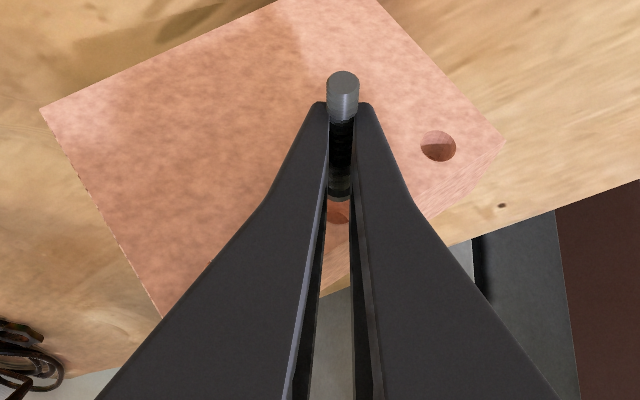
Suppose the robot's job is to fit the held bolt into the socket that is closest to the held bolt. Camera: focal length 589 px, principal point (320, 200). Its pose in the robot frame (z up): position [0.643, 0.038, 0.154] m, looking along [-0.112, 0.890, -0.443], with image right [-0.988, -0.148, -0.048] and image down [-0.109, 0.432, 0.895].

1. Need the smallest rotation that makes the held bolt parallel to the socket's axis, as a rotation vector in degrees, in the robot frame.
[1, 0, -5]

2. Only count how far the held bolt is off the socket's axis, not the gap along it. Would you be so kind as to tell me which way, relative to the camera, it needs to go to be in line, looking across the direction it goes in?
Away from the camera

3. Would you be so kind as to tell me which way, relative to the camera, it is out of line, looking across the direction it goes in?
Toward the camera

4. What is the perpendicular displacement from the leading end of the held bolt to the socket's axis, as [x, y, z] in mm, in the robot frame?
[-1.5, -0.1, -3.5]

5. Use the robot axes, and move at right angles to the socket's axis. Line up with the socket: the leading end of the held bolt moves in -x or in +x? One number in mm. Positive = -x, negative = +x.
2

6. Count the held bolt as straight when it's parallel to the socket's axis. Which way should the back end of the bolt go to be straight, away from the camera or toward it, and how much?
Away from the camera, 2 degrees.

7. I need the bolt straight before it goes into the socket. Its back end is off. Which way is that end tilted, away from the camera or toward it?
Toward the camera.

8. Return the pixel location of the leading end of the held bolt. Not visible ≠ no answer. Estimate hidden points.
(338, 188)

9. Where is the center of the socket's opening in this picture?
(338, 206)

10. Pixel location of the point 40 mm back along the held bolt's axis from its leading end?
(343, 85)

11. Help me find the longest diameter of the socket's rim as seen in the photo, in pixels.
40 px

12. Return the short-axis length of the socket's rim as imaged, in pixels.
35 px

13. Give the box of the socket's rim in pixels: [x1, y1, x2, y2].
[318, 188, 357, 224]

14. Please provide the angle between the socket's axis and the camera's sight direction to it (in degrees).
26°

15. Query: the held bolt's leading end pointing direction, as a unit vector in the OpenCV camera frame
[0.01, 0.43, 0.90]

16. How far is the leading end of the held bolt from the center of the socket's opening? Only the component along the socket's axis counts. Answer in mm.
17 mm

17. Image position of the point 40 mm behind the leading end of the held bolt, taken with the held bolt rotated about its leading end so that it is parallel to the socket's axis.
(362, 84)

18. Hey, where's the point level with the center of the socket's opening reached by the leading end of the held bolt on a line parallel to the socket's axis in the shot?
(331, 218)
